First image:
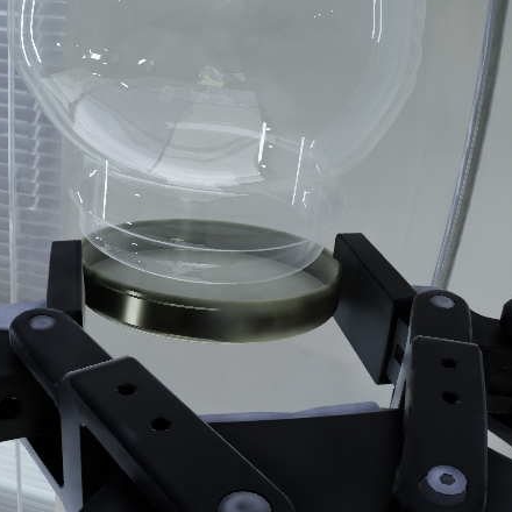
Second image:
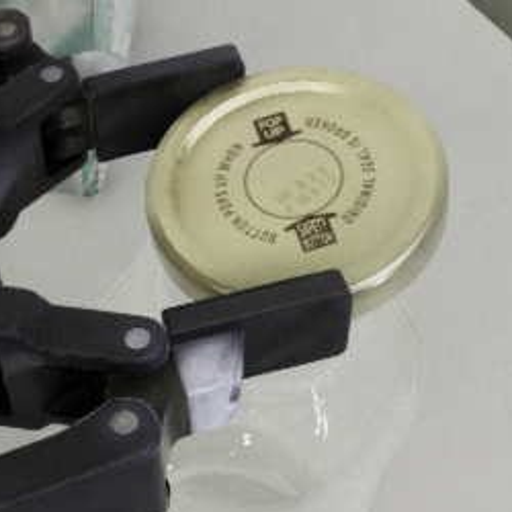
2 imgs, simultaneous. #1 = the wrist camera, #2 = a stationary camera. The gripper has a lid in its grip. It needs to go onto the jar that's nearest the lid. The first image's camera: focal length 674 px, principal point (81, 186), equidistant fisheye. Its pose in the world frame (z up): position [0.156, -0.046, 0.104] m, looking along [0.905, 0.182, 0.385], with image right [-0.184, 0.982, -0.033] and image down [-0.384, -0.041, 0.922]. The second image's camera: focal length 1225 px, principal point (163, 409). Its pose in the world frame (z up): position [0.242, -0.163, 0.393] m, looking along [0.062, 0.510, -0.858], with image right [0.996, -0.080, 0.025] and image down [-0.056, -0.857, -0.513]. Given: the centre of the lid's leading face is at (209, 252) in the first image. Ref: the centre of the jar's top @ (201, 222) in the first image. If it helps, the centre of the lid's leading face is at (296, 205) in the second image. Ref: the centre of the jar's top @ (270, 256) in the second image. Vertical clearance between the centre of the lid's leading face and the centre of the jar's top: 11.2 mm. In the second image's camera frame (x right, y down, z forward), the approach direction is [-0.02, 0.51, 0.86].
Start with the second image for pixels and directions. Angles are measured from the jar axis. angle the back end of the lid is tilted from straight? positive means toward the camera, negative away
+5°

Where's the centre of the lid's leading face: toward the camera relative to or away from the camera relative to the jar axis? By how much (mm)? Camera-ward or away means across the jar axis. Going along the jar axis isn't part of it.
away, 7 mm

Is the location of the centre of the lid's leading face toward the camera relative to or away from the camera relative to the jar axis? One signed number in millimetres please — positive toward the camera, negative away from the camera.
-7
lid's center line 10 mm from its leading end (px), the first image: (206, 290)
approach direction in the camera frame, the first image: [0.03, -0.92, -0.39]
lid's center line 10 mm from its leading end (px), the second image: (293, 177)
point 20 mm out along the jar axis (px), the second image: (279, 199)
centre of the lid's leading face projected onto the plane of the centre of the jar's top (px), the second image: (290, 236)
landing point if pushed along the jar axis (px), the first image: (215, 211)
